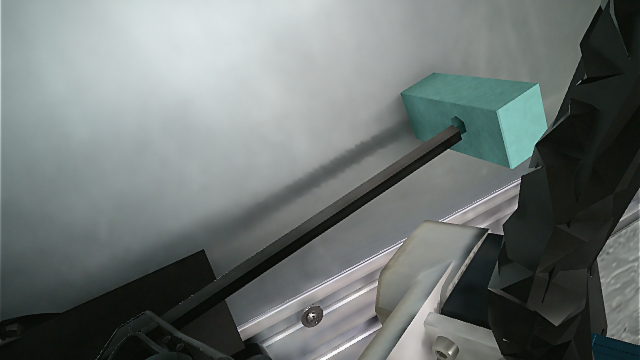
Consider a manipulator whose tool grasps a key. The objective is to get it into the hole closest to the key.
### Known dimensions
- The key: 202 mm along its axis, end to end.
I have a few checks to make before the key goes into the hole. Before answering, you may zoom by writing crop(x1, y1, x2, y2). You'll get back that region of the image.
crop(400, 90, 500, 190)
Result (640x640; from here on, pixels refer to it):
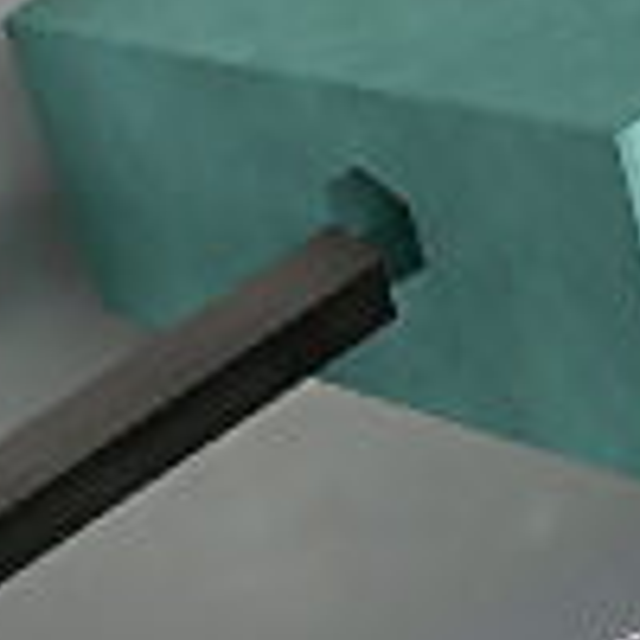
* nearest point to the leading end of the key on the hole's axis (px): (323, 260)
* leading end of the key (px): (351, 278)
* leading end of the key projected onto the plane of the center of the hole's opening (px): (403, 243)
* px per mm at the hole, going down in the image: 14.4
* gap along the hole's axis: 4.8 mm
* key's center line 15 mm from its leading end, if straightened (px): (184, 387)
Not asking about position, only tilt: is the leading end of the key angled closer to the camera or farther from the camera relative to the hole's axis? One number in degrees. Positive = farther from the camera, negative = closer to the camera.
0.5
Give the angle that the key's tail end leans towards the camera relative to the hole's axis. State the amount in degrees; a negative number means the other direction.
0.5
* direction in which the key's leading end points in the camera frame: [0.82, -0.52, 0.25]
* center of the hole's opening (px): (375, 226)
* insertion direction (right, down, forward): [0.82, -0.52, 0.24]
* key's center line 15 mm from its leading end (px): (186, 388)
